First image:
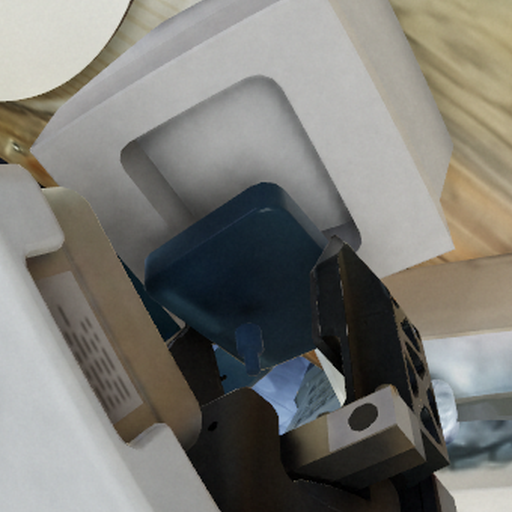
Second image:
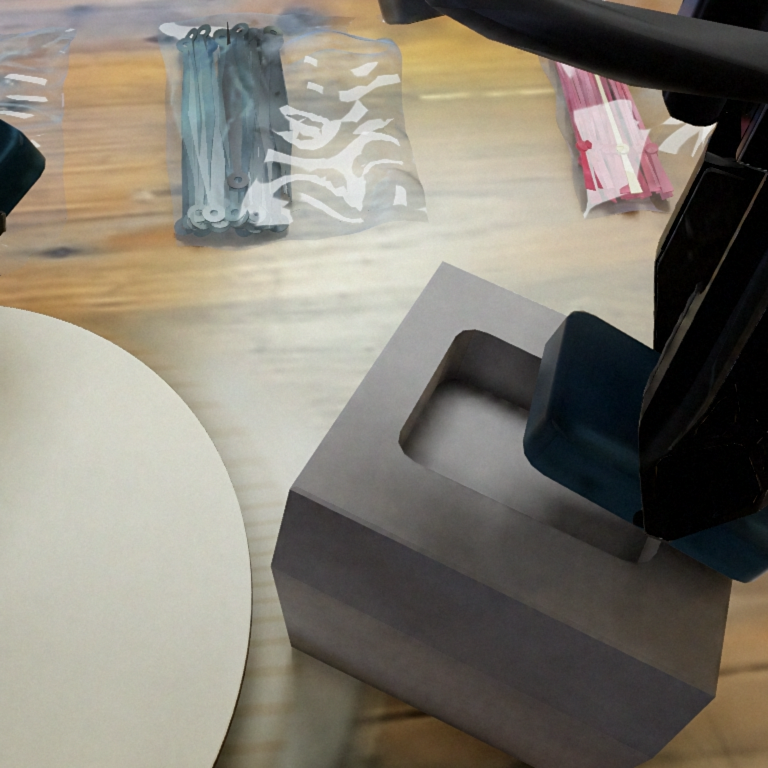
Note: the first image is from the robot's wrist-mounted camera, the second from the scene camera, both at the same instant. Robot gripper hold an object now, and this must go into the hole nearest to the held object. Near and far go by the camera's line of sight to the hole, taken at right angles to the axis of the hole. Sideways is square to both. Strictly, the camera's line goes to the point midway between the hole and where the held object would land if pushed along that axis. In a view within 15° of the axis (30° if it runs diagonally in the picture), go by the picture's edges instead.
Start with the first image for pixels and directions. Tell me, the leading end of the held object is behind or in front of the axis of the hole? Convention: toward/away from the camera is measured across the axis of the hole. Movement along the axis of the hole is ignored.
Behind

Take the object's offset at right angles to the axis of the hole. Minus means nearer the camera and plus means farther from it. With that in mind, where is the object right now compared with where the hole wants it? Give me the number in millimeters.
+19 mm

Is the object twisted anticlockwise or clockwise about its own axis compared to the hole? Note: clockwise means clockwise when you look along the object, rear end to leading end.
Anticlockwise

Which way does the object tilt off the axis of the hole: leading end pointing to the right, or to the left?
Left

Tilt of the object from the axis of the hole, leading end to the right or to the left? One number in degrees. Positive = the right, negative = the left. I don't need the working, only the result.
-10

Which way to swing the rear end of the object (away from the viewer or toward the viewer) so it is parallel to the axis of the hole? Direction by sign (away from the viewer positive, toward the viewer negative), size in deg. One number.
-7

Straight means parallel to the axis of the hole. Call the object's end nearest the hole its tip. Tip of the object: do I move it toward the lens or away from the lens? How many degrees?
Away from the lens, 7°
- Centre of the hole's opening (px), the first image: (247, 199)
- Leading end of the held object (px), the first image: (264, 277)
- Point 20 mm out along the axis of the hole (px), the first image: (242, 239)
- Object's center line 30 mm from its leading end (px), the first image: (277, 358)
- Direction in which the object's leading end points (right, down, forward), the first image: [-0.11, -0.75, 0.66]
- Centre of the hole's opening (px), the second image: (555, 438)
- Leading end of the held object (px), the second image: (651, 457)
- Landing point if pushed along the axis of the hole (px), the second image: (630, 489)
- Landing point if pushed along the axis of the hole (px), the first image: (265, 253)
